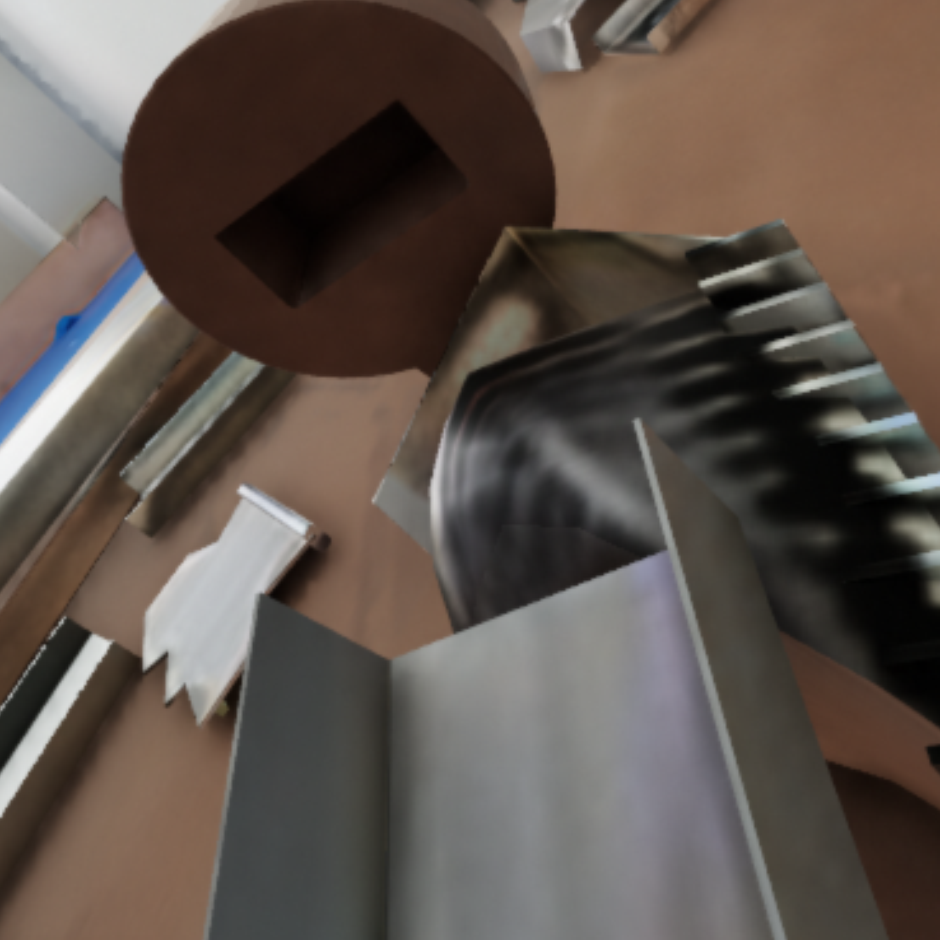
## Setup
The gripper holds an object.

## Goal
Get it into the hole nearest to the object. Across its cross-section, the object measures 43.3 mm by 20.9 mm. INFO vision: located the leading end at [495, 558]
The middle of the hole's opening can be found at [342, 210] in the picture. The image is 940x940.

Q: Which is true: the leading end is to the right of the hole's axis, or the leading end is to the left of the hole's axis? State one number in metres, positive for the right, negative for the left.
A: 0.0211
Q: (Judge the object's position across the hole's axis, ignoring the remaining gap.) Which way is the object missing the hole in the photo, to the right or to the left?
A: It's missing it to the right.
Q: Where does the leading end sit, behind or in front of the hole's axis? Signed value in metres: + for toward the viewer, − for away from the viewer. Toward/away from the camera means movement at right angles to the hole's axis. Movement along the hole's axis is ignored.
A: 0.0051
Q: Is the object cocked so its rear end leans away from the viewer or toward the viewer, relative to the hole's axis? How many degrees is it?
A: Away, 10°
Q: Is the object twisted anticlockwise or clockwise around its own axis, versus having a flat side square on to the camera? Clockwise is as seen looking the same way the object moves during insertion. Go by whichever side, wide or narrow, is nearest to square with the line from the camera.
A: Anticlockwise
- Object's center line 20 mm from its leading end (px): [519, 823]
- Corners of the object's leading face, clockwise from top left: [255, 593], [639, 417], [743, 522], [388, 663]
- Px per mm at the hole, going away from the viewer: 4.7
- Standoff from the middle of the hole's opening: 0.0751 m
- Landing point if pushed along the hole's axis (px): [458, 190]
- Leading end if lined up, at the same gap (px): [276, 594]
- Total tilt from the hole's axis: 10°
